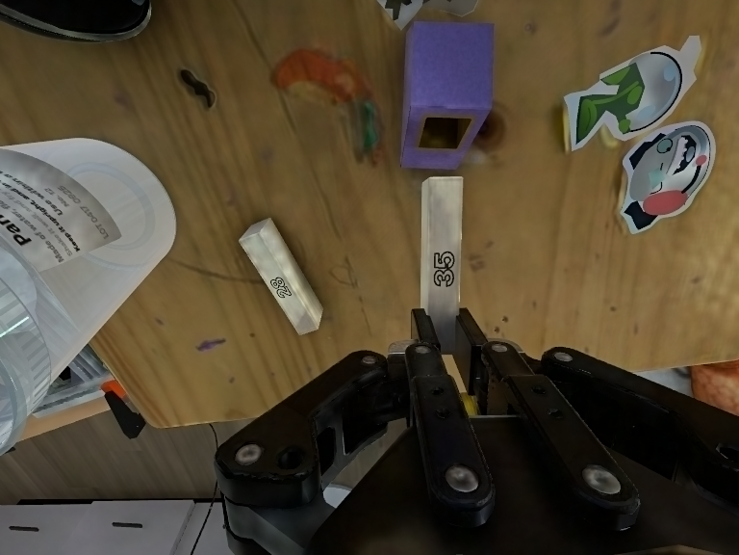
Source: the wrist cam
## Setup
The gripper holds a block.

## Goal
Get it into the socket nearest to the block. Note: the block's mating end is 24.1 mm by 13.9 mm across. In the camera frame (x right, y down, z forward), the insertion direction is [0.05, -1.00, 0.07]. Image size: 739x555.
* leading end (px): [441, 179]
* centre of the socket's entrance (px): [442, 134]
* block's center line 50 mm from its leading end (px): [438, 292]
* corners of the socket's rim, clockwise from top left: [426, 117], [472, 118], [456, 149], [418, 147]
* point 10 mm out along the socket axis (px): [442, 157]
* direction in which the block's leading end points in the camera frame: [-0.01, -0.99, -0.17]
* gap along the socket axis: 18.1 mm
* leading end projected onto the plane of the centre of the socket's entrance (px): [442, 138]
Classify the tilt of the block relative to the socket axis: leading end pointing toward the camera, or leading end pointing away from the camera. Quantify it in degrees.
toward, 14°
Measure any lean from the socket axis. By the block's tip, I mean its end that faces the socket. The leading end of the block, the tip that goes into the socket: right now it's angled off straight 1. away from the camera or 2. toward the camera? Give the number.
2
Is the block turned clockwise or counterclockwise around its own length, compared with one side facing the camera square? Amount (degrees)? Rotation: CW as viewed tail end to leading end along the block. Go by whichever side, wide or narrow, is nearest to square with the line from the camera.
clockwise, 9°
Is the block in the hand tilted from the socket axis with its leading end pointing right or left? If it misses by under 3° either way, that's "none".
none
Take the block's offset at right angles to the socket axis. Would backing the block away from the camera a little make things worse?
Yes
